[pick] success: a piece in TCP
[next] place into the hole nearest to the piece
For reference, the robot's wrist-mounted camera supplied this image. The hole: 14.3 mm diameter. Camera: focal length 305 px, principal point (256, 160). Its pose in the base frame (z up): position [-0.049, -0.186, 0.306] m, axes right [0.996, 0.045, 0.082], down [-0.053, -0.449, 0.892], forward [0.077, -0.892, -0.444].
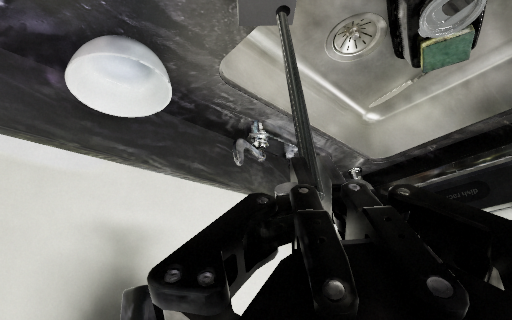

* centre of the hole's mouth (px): (283, 11)
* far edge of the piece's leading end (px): (282, 22)
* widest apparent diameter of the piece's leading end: 11 px
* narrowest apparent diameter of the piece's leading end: 10 px
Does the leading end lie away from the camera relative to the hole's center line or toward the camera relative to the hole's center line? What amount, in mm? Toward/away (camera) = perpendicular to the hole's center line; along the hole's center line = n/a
away, 2 mm
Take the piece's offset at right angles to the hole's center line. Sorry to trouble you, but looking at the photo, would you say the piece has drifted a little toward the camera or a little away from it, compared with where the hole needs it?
away
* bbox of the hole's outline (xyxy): [275, 5, 290, 18]
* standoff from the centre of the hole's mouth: 4 mm
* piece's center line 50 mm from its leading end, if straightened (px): (288, 55)
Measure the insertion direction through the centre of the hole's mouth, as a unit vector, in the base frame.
[0.00, 0.00, -1.00]
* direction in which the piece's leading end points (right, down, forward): [-0.03, -0.75, 0.66]
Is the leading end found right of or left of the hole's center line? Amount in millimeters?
left, 2 mm
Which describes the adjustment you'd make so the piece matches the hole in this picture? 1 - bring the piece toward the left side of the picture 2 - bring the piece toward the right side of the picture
2
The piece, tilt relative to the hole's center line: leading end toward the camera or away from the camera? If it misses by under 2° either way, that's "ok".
away
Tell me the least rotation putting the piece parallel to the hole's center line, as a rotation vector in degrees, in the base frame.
[14, 4, 0]
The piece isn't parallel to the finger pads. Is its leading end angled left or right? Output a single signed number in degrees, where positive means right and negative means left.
1
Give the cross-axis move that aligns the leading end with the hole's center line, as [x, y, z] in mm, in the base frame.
[1.6, 2.7, 0.0]
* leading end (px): (281, 17)
